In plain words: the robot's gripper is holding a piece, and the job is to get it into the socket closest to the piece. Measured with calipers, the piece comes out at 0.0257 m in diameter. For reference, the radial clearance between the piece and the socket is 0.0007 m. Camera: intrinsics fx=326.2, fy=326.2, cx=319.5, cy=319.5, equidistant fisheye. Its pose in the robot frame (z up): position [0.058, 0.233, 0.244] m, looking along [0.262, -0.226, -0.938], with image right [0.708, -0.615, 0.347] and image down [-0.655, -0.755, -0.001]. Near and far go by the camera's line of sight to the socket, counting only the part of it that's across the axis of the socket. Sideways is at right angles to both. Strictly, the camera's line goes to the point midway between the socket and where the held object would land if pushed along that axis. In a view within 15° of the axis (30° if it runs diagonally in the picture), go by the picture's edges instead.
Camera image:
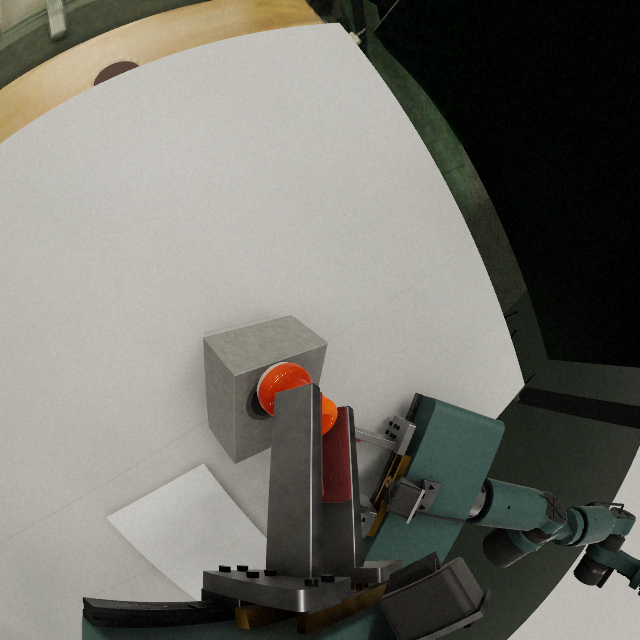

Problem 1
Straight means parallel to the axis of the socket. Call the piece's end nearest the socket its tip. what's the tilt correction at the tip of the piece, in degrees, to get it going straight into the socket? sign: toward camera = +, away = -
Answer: +11°

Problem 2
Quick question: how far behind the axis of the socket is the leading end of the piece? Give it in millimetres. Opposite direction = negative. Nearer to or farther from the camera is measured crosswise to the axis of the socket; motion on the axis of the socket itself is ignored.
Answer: -11.0

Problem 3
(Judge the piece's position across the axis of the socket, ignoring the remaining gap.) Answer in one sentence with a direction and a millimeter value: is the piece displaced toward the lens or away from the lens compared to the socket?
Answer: It is displaced 11.0 mm toward the lens.

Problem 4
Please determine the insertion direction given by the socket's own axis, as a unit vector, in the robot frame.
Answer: [0.00, 0.61, -0.79]

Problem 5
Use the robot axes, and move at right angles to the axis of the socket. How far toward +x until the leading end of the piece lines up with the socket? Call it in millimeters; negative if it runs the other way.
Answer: -4.7

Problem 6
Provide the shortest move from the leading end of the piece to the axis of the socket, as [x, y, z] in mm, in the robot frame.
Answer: [-4.7, -8.8, -6.8]

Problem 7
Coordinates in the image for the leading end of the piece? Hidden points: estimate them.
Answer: (276, 382)

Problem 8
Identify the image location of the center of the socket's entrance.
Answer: (274, 394)

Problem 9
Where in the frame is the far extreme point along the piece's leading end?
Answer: (287, 394)

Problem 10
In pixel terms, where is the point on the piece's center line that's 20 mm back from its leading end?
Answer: (301, 403)

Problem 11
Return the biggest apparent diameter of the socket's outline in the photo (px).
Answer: 53

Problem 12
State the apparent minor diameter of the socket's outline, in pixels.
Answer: 31

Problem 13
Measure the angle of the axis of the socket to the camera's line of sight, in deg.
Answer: 55

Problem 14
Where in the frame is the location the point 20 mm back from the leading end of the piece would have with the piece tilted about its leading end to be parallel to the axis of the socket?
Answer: (303, 408)

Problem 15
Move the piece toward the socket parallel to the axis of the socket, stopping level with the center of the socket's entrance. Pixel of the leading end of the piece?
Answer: (272, 378)
